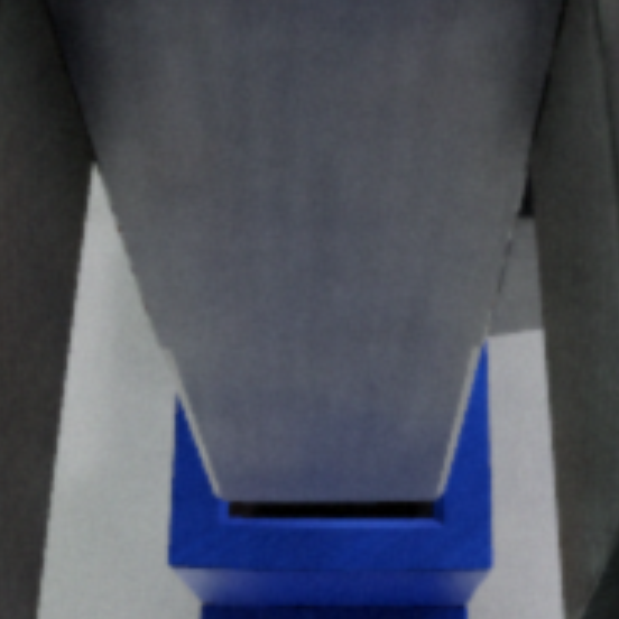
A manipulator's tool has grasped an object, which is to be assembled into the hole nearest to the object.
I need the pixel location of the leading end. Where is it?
(328, 401)
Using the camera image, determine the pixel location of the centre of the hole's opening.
(332, 425)
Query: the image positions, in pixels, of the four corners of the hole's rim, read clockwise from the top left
(231, 328), (435, 329), (438, 521), (223, 519)
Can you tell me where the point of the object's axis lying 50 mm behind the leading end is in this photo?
(321, 207)
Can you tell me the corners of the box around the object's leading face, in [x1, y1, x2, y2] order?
[214, 300, 443, 502]
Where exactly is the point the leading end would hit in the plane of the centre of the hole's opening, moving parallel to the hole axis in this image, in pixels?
(331, 443)
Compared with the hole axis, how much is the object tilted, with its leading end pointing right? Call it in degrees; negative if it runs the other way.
0
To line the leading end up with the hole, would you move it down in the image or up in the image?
Up
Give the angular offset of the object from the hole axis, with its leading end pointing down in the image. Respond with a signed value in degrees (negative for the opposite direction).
2
